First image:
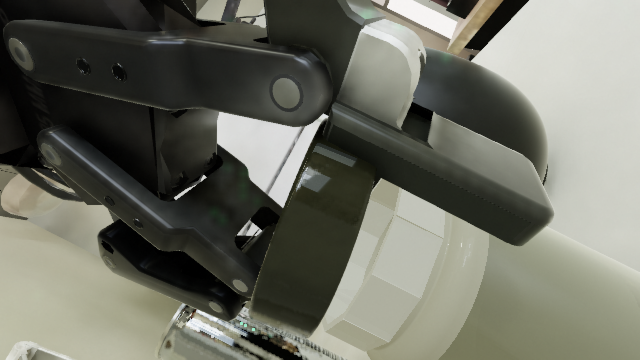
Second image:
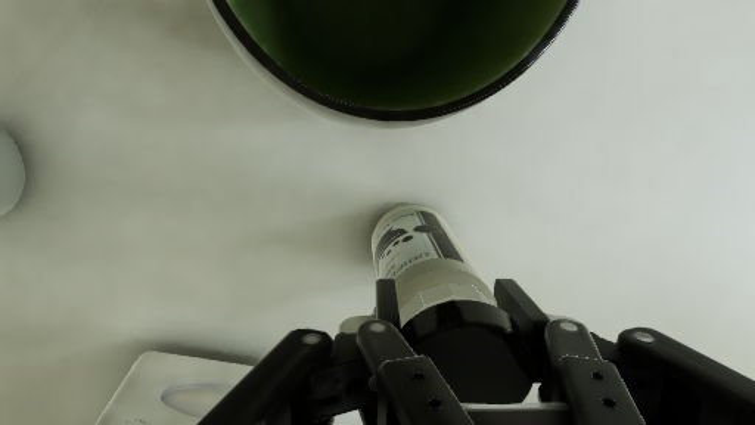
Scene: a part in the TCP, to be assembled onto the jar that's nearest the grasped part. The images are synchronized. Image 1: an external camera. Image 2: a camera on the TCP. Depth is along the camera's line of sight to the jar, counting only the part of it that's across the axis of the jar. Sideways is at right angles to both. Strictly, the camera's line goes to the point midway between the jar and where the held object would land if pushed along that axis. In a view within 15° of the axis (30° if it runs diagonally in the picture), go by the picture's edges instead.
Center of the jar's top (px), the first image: (358,241)
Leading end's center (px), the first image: (339,230)
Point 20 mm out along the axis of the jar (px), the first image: (278,201)
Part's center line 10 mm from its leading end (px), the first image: (297,215)
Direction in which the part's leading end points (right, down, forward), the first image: [0.94, 0.35, 0.01]
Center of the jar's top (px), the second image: (452,344)
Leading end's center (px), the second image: (457,354)
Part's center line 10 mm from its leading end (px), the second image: (463,376)
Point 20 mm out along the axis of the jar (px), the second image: (469,386)
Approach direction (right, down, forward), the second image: [-0.09, -0.35, 0.93]
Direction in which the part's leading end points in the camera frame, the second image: [-0.02, -0.41, 0.91]
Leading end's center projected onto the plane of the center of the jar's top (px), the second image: (453,344)
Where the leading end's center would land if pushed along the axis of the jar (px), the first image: (359,241)

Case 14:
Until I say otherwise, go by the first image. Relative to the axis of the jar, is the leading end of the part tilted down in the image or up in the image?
Up

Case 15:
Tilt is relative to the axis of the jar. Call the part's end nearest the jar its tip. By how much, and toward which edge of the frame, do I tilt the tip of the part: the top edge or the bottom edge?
6° toward the bottom edge

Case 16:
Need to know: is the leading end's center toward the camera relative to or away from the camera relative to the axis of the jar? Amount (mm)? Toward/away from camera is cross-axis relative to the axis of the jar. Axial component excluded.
Toward, 0.4 mm

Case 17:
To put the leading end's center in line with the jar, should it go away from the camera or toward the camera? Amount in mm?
Away, 0.4 mm
